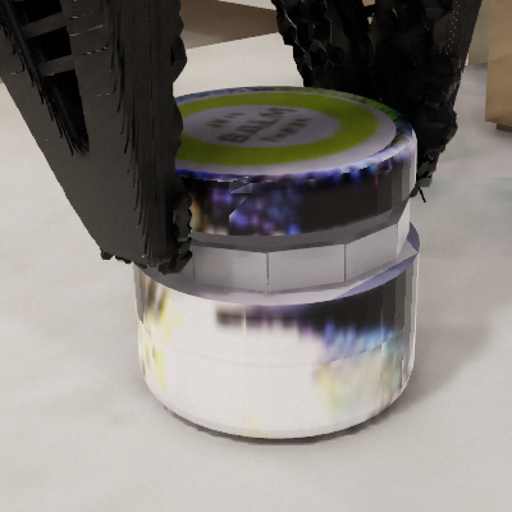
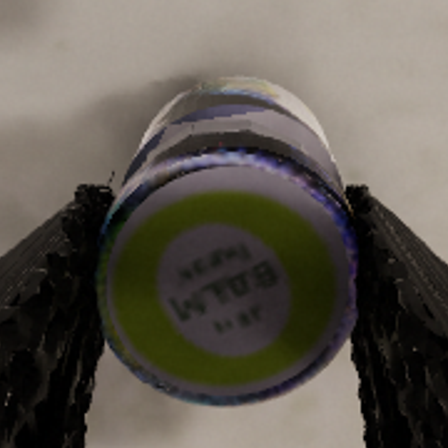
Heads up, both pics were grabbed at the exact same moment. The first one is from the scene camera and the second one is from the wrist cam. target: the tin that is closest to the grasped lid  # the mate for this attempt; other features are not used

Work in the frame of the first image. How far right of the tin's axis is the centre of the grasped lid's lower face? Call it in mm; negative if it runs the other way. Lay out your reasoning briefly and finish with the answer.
Leading end at [261, 174], tin at [272, 197]
Gap along the axis ≈ 2.5 mm
Pushed straight on, it lands at [261, 192]
Its miss has a component of 10.2 px left
Scale that way ≈ 7.52 px/mm
Offset = 10.2 / 7.52 = 1.4 mm
Answer: -1.4

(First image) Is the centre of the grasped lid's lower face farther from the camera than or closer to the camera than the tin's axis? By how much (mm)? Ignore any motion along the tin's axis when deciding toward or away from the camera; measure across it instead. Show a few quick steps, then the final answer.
The first image: leading end at [261, 174], tin at [272, 197]
The second image: leading end at [227, 258], tin at [229, 234]
Let g be the gap along the axis, d the offset away from the first image's camera, and s the offset to the right in the first image
s ≈ -1.4 mm
In the first image it looks 3.1 mm out along the axis: 0.94 g + 0.35 d = 3.1
In the second image it looks -0.1 mm across the axis (right is positive): -0.58 d - 0.81 s = -0.1
Solving: g = 2.5 mm, d = 2.1 mm
Answer: 2.1 mm farther

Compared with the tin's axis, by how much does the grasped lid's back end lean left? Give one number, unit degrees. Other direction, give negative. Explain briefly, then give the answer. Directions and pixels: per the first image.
Leading end at [261, 174]
10 mm back along its center line: [260, 101]
If it were straight, that would be at [259, 101]
The difference has a component of 0.8 px right
At about 7.75 px/mm, that's 0.8 / 7.75 = 0.1 mm
Its back end leans asin(0.1 / 10) = 1° that way, so its leading end points left
Answer: -1

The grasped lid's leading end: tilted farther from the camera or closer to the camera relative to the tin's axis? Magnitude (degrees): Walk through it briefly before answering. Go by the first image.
If it were straight, the grasped lid would be seen about 71° from end-on
It's seen about 70° from end-on
Its back end leans 71 - 70 = 1° closer to the camera, so its leading end points farther from the camera
Answer: 1 degree farther
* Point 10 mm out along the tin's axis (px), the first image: [270, 124]
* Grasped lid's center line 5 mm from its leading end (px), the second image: [226, 277]
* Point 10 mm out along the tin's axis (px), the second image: [227, 273]
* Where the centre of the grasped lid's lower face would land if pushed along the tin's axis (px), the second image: [227, 249]

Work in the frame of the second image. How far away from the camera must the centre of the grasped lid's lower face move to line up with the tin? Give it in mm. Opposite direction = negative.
-2.5

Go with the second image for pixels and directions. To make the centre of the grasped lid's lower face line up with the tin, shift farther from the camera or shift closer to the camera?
Closer
